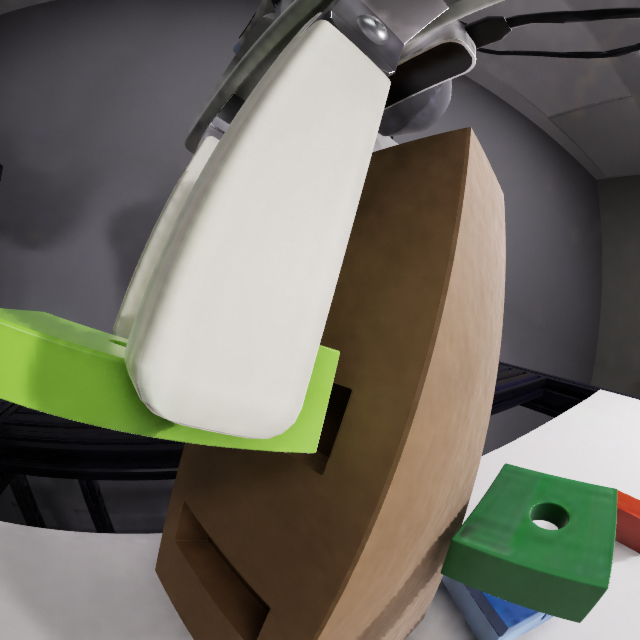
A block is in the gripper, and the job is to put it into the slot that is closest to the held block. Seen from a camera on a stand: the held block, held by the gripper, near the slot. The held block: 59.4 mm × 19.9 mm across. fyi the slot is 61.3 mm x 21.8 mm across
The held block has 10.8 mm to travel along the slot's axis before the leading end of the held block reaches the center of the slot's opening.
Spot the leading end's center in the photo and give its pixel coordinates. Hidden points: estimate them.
[255, 378]
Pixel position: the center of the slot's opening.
[264, 398]
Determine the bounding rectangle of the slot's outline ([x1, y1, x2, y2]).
[213, 347, 352, 475]
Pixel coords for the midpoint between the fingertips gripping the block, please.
[148, 366]
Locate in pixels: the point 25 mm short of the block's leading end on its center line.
[163, 355]
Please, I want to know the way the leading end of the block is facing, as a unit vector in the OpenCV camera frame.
[0.74, 0.29, 0.60]
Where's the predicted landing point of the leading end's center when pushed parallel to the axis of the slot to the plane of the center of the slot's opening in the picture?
[286, 387]
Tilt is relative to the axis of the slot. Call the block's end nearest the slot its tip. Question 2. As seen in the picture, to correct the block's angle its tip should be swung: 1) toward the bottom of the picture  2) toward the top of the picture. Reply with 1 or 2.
1
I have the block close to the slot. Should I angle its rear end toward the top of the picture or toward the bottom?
Top
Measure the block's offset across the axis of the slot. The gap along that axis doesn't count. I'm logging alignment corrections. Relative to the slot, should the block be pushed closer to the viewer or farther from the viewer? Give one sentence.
It should be pushed farther from the viewer.
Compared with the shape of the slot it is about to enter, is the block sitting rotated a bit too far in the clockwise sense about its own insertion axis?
No
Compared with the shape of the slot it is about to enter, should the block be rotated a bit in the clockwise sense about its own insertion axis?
Yes
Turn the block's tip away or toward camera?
away
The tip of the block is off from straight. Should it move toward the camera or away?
away
